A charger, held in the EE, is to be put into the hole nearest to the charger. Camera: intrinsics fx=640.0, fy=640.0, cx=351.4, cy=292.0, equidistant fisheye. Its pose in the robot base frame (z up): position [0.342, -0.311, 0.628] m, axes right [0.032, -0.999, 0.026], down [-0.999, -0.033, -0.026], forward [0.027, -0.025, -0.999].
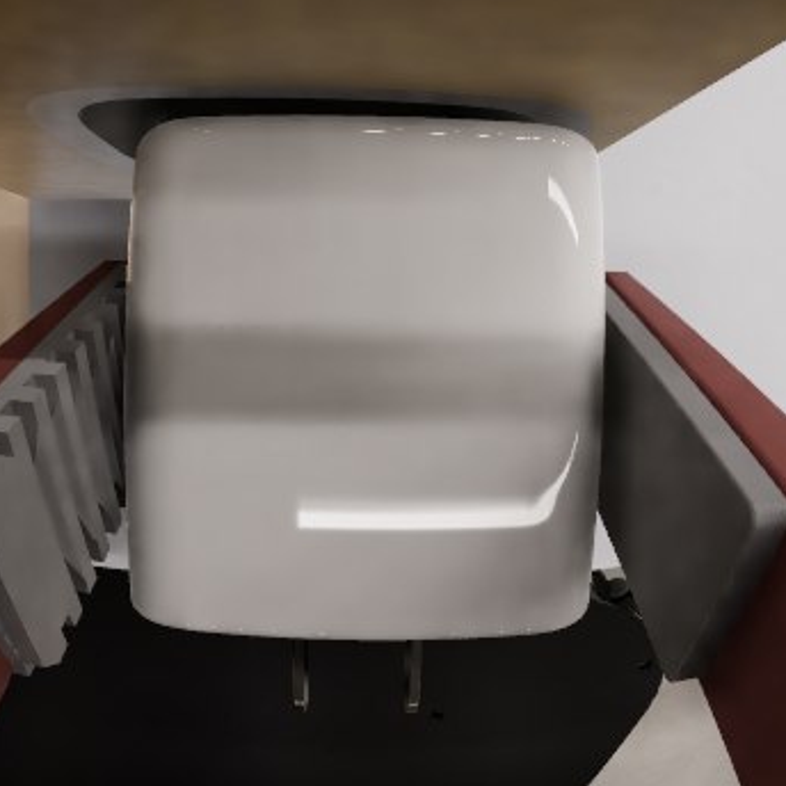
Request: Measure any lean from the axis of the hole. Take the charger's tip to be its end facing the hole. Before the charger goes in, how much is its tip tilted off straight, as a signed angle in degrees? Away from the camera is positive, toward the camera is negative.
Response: +3°
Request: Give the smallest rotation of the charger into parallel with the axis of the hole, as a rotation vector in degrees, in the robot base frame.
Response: [0, -3, -1]
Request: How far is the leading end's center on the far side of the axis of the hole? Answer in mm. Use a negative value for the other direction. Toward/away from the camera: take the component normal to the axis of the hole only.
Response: -6
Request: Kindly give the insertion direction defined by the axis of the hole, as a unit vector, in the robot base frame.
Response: [1.00, 0.00, 0.00]
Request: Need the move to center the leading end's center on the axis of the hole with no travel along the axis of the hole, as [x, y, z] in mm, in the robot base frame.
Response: [0.0, 6.8, -5.6]
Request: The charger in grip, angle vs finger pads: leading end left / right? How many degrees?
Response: 0 degrees
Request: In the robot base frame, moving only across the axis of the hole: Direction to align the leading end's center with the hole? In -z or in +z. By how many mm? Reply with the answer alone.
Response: -z, 6 mm
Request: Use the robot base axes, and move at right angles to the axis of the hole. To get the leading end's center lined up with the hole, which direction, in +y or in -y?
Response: +y
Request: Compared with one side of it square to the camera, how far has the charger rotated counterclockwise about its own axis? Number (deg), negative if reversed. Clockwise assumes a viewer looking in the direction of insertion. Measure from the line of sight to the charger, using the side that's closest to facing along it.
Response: -1
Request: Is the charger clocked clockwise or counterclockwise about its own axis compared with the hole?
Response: counterclockwise
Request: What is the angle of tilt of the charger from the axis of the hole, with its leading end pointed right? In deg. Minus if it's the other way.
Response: -1
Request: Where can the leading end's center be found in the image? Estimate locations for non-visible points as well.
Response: (367, 151)
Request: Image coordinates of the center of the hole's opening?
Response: (308, 141)
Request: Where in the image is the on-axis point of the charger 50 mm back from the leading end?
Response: (359, 600)
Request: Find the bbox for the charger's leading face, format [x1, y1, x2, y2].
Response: [121, 111, 615, 187]
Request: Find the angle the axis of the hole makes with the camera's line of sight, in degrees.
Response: 75 degrees
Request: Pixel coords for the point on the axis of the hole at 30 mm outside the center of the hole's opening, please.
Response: (299, 394)
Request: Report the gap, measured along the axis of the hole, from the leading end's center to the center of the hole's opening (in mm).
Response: 2 mm
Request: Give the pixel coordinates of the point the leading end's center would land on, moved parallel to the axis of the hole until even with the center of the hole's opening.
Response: (368, 130)
